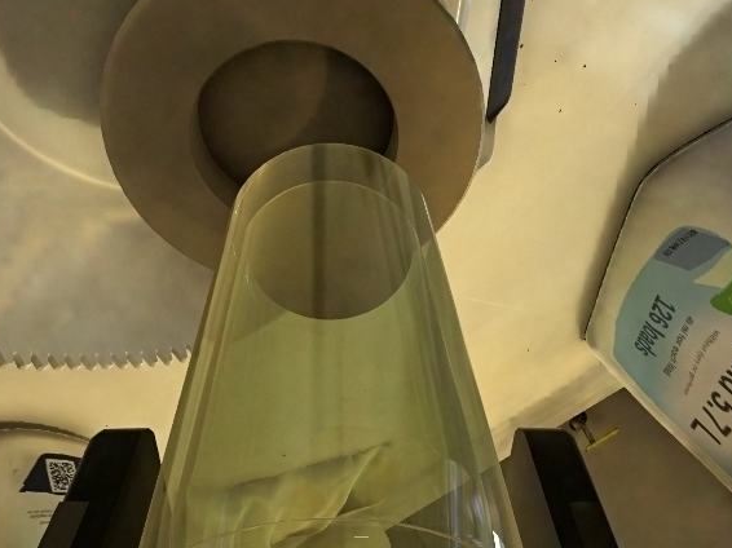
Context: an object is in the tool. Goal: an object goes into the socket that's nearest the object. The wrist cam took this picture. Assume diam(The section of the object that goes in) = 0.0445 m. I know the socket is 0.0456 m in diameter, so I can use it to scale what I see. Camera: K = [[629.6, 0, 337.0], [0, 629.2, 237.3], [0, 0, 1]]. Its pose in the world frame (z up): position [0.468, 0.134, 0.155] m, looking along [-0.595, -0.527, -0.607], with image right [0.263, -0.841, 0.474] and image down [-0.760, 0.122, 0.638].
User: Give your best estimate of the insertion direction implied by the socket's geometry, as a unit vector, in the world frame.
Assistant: [-0.05, -0.49, -0.87]
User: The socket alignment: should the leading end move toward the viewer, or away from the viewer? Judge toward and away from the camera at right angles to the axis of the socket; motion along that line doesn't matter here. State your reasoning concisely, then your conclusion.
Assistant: Leading end at [329, 232], socket at [294, 143]
Gap along the axis ≈ 9.0 mm
Pushed straight in, it lands at [329, 210]
Its miss has a component of 65.5 px away from the viewer
Scale that way ≈ 3.84 px/mm
Offset = 65.5 / 3.84 = 17.1 mm
So: Toward
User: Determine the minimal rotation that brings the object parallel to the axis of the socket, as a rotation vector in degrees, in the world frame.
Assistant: [1, -3, 2]
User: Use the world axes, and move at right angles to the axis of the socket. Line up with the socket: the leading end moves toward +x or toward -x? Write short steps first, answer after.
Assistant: Move to the right ≈ -8.6 mm, along [0.21, -0.86, 0.47]
Move away from the viewer ≈ -17.0 mm, along [-0.98, -0.16, 0.15]
x: -8.6 × 0.21 + -17.0 × -0.98 = 14.9 mm
So: +x
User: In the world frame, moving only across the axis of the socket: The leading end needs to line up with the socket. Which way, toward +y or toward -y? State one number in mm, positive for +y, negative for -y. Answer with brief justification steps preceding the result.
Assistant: Move to the right ≈ -8.6 mm, along [0.21, -0.86, 0.47]
Move away from the viewer ≈ -17.0 mm, along [-0.98, -0.16, 0.15]
y: -8.6 × -0.86 + -17.0 × -0.16 = 10.1 mm
So: 10.1
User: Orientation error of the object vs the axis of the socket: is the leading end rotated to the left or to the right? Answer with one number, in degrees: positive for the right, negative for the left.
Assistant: 0
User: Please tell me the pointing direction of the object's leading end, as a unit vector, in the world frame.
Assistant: [-0.12, -0.50, -0.86]
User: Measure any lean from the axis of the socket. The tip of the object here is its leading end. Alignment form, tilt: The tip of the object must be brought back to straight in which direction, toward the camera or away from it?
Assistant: The tip must be brought back 4° toward the camera.
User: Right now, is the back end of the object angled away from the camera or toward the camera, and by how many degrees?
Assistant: Toward the camera, 4 degrees
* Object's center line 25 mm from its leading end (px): [330, 300]
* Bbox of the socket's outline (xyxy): [188, 39, 398, 229]
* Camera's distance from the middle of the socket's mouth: 13.9 cm
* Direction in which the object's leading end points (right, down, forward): [-0.01, -0.52, 0.85]
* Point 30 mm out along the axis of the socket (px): [287, 219]
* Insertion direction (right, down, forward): [-0.01, -0.58, 0.82]
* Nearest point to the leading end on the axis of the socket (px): [292, 163]
